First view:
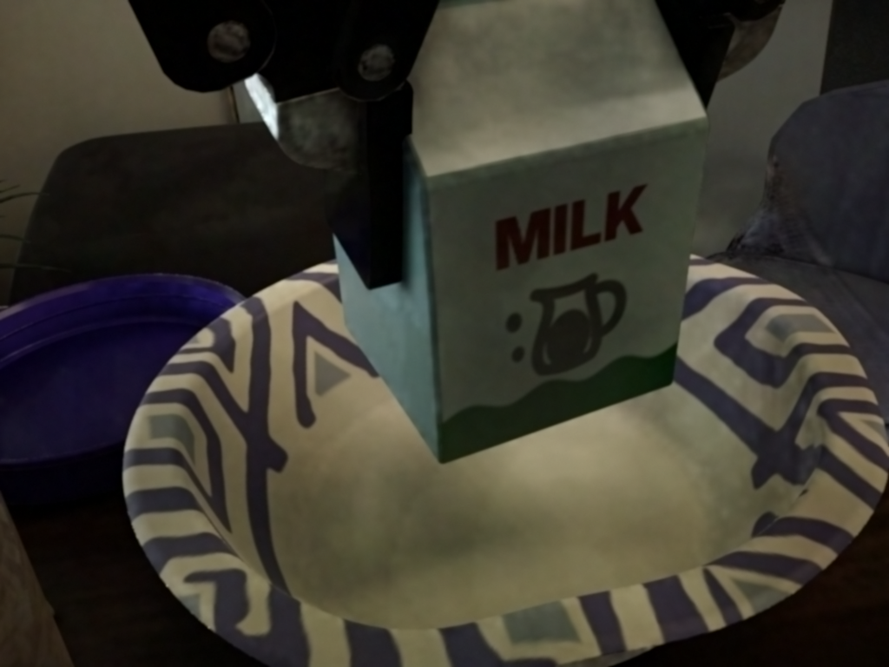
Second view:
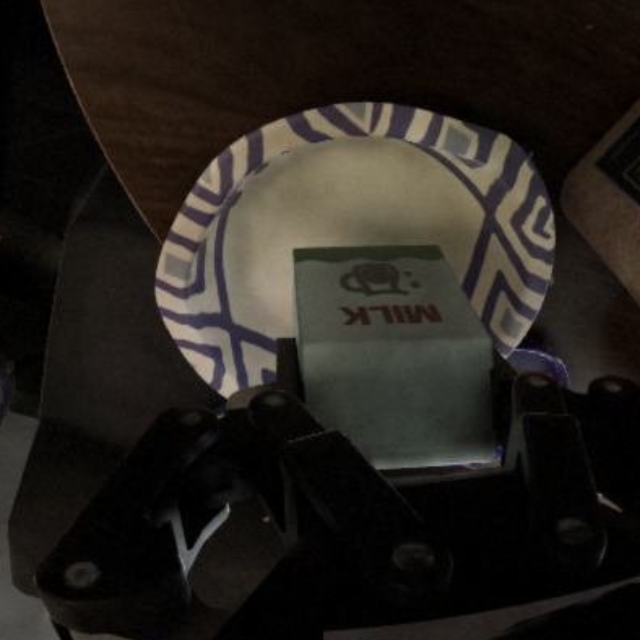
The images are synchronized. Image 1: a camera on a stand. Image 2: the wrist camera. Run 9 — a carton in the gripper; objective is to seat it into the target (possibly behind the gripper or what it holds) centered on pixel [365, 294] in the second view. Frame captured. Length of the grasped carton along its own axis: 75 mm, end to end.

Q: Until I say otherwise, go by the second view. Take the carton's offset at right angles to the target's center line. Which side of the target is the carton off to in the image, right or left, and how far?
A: Left, 2.4 mm
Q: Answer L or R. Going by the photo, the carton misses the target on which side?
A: L
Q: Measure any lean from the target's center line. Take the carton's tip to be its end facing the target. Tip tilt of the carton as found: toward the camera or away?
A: As found, the tip is tilted 4° away from the camera.
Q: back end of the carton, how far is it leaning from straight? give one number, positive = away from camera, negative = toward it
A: -4°
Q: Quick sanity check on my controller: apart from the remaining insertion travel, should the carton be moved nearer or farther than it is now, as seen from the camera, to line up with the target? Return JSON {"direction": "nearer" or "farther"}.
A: {"direction": "nearer"}
